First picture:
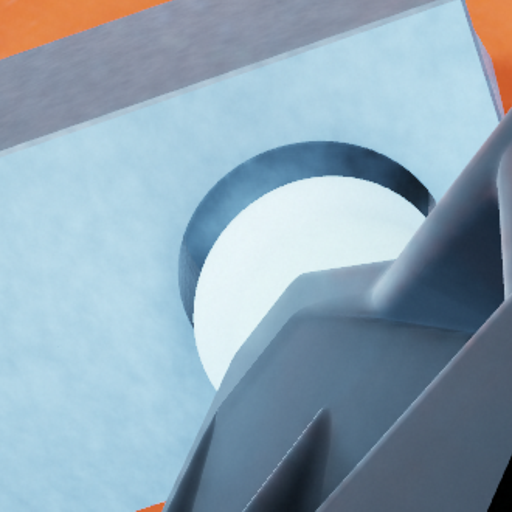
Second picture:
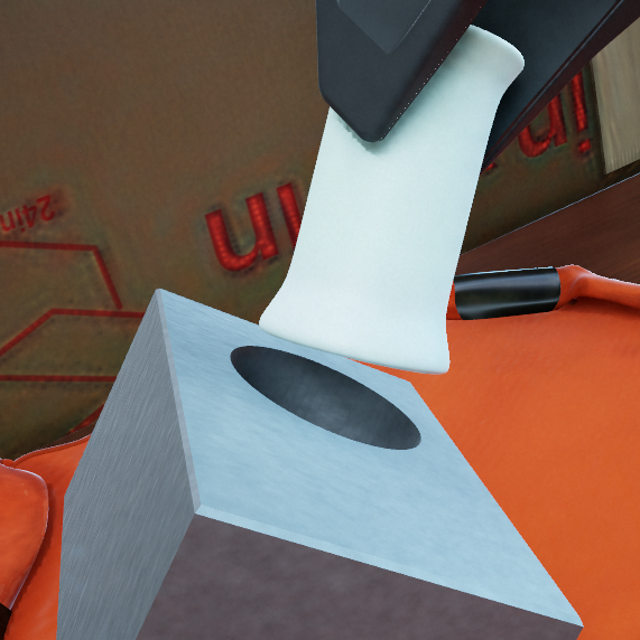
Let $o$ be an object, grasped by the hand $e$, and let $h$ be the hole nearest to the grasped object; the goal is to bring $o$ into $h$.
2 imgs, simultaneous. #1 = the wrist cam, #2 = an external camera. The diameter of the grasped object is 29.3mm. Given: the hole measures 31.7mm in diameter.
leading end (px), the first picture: (324, 306)
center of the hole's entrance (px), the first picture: (316, 269)
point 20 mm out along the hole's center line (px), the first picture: (332, 357)
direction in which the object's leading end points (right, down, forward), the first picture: [-0.27, -0.10, 0.96]
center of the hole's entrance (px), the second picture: (327, 395)
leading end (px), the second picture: (352, 352)
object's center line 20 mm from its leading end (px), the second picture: (384, 223)
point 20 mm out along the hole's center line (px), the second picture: (383, 278)
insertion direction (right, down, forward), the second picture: [-0.44, 0.88, 0.17]
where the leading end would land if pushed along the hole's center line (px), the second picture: (331, 396)
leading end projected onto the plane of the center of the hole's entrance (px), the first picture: (319, 274)
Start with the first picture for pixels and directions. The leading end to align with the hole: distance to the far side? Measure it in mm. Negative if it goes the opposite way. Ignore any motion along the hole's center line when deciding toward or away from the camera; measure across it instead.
-0.7
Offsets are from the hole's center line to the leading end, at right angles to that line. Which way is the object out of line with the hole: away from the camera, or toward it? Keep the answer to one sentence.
It is out of line away from the camera.
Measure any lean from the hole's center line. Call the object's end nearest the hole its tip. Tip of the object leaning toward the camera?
No
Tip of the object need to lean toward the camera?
Yes
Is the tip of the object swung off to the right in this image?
No.
